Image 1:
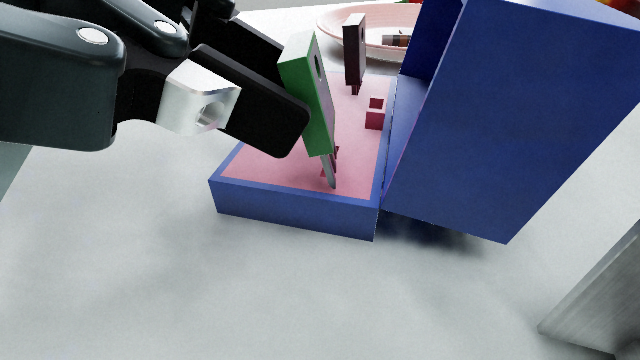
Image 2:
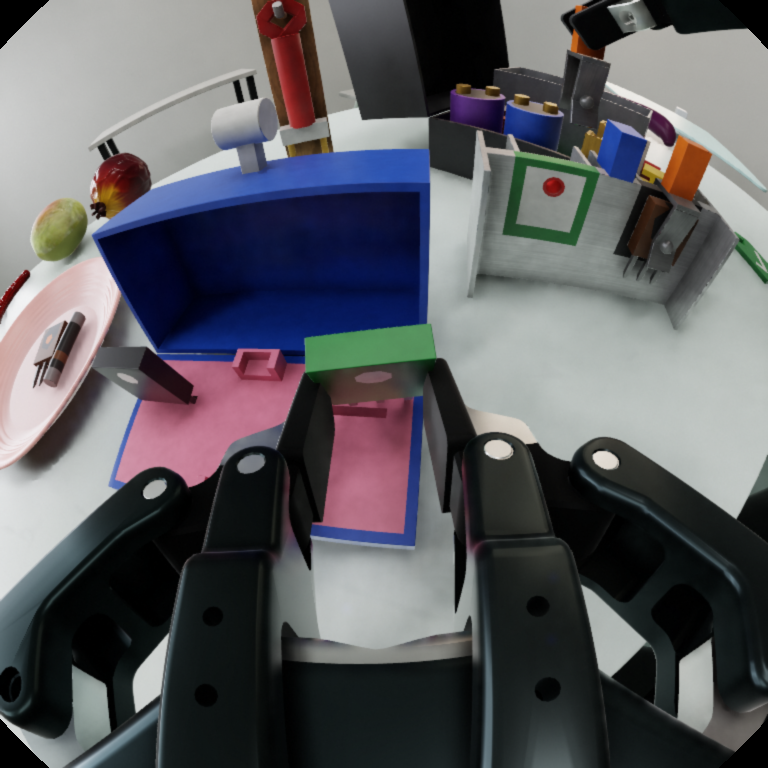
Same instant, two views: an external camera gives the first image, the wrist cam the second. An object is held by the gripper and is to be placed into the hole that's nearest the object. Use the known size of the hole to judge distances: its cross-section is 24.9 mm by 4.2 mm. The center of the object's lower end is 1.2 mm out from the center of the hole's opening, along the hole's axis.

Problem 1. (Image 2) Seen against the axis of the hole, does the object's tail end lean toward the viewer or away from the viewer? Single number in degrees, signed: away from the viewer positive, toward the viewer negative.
-15

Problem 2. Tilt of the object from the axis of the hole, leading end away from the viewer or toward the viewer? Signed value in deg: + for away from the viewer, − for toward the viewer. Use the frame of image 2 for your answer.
15

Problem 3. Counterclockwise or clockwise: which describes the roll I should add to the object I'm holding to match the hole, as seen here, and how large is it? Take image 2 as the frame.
Clockwise, 10°.

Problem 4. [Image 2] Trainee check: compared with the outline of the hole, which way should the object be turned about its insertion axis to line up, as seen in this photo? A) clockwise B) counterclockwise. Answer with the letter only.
A

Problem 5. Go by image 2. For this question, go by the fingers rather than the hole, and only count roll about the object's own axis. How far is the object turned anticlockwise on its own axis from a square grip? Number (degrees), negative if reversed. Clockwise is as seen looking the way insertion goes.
2

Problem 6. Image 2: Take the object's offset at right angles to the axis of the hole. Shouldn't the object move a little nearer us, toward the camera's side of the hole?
Yes
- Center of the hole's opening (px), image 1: [330, 160]
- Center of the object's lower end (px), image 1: [334, 172]
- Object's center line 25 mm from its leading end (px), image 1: [320, 122]
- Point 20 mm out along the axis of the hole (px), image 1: [331, 121]
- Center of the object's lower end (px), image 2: [381, 401]
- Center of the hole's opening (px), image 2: [354, 411]
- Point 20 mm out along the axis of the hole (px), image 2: [345, 384]
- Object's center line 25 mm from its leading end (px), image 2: [376, 382]
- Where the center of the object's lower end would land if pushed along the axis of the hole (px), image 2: [381, 402]
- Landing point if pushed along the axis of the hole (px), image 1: [334, 175]

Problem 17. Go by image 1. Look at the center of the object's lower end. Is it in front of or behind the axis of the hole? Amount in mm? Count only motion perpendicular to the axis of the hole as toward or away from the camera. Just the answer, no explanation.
10.5 mm in front

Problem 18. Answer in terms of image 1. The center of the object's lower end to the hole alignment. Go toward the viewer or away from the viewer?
Away

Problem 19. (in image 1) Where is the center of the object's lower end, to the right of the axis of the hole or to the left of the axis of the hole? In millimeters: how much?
2.3 mm right
